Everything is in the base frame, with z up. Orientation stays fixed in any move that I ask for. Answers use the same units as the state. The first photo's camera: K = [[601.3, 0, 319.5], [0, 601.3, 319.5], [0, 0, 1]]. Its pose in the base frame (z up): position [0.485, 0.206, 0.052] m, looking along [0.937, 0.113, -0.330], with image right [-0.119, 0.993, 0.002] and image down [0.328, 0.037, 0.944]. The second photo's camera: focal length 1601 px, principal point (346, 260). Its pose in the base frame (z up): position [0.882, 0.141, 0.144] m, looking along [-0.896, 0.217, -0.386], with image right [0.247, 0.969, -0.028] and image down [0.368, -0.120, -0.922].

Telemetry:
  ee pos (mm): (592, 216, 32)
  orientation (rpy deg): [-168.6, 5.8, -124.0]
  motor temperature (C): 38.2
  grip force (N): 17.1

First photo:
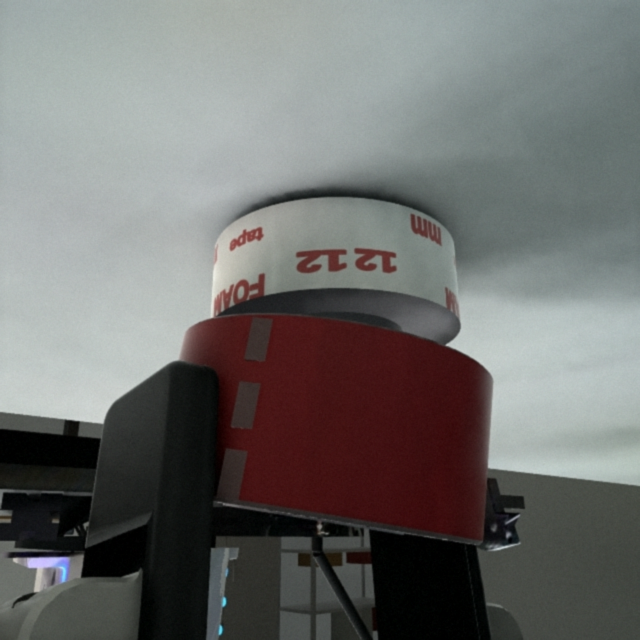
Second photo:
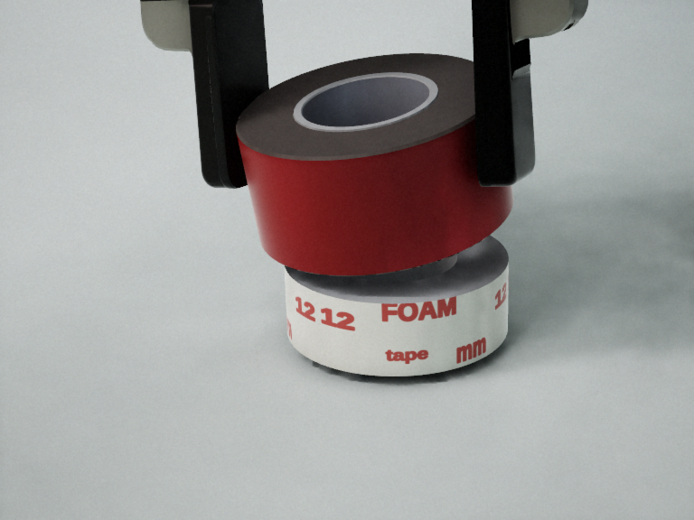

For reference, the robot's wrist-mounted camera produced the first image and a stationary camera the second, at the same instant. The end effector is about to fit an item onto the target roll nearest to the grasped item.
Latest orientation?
[-168.6, 5.8, -124.0]
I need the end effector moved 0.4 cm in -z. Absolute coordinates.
(592, 216, 28)
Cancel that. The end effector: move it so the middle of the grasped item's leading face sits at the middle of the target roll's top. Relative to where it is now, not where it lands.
(5, 1, -7)
